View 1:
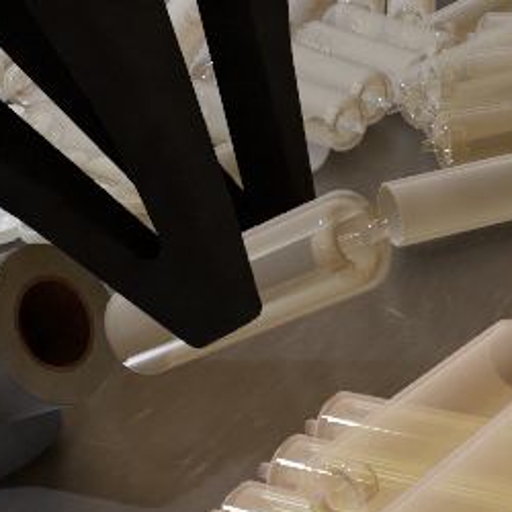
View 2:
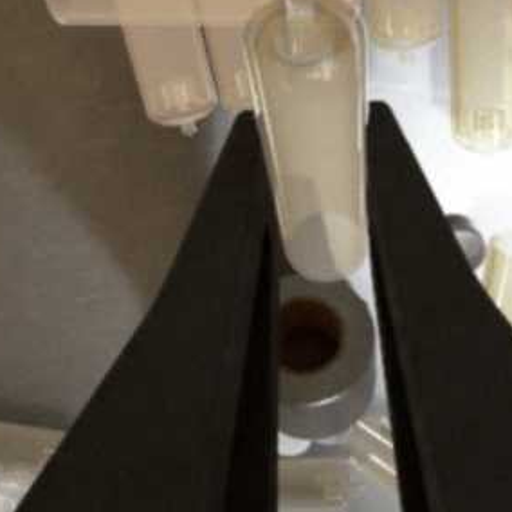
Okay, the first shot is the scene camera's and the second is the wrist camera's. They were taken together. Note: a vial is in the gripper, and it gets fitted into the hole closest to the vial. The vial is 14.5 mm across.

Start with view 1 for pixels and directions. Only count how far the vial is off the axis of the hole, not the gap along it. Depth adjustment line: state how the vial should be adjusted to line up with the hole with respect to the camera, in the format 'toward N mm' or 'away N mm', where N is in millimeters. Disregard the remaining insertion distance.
away 5.4 mm
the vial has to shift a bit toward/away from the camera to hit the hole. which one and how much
away, 5.4 mm
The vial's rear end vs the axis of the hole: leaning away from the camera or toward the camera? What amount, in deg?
Toward, 1 degree
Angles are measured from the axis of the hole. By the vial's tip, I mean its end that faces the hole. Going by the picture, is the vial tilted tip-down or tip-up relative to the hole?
tip-down
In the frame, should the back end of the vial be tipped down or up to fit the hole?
down
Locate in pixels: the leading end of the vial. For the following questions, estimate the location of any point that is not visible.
(140, 330)
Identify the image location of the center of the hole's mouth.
(55, 323)
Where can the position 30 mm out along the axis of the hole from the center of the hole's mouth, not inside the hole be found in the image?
(171, 285)
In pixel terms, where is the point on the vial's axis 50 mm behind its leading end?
(363, 235)
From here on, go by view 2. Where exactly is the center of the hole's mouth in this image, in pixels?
(303, 334)
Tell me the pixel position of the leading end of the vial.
(326, 244)
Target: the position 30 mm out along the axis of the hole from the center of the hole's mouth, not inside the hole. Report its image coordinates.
(287, 253)
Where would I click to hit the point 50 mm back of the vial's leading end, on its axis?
(301, 24)
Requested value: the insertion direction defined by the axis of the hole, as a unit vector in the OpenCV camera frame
[0.10, 0.63, 0.77]
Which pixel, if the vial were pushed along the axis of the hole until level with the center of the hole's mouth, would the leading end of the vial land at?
(334, 313)
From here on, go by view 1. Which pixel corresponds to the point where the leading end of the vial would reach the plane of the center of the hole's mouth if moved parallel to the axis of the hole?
(41, 361)
